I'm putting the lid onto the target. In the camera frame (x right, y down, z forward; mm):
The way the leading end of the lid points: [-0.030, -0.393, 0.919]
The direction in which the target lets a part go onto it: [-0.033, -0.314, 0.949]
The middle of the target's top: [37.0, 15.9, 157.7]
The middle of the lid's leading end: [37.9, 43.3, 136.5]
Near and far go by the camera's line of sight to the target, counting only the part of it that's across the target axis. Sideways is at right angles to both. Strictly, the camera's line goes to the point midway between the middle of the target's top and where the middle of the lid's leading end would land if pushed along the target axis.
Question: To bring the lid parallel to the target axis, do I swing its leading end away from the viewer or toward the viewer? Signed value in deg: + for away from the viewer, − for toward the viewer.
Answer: 4
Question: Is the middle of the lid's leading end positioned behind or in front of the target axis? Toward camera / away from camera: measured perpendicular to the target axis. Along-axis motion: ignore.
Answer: Behind
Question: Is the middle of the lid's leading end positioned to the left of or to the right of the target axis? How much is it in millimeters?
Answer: Left, 9.5 mm
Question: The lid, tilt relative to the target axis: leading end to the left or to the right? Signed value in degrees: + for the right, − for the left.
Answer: 3
